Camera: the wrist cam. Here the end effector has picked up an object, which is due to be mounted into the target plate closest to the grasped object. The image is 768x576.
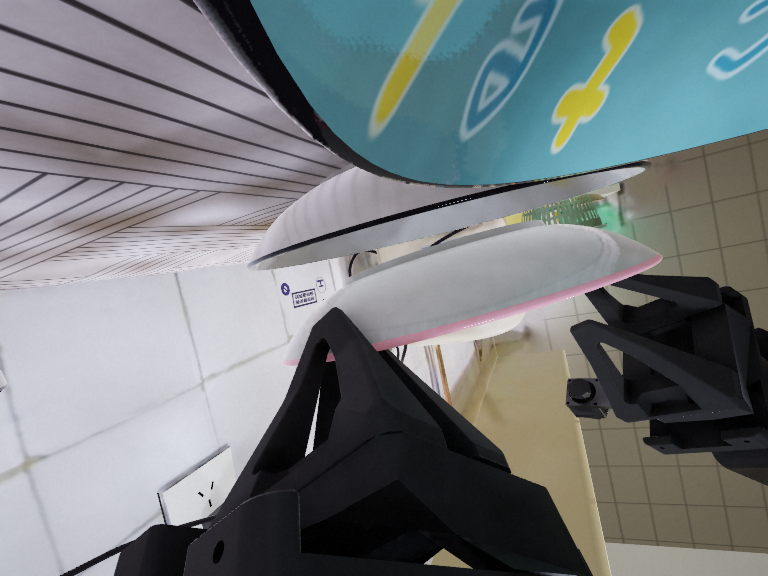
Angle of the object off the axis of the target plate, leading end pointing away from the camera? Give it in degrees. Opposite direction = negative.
6
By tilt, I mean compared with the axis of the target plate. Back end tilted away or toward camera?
toward
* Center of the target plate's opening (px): [434, 227]
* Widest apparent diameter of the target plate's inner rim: 402 px
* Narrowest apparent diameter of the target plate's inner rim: 26 px
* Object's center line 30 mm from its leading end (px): [453, 305]
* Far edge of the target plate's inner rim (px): [435, 234]
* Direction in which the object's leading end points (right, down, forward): [-0.28, -0.96, 0.04]
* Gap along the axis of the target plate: 15.4 mm
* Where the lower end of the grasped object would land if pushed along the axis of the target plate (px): [432, 228]
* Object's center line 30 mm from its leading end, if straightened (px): [450, 306]
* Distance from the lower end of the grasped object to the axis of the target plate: 9.3 mm
